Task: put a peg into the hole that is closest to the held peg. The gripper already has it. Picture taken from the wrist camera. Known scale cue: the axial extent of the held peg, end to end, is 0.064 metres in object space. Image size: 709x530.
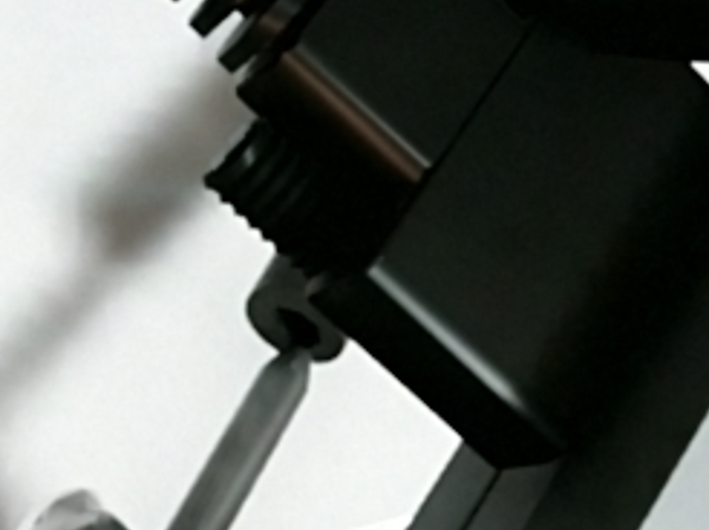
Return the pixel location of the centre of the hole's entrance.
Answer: x=293, y=327
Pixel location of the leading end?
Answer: x=299, y=352
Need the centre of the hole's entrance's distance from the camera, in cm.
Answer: 20.6 cm
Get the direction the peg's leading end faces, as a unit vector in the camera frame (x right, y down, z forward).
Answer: [0.45, -0.77, 0.45]
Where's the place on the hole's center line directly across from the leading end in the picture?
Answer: x=287, y=337
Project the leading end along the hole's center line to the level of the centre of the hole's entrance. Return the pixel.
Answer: x=305, y=342
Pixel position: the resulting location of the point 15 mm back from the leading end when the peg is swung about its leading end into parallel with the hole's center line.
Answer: x=253, y=434
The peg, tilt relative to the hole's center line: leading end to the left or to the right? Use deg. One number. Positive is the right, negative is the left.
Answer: 1
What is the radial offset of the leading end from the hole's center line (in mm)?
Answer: 3.1
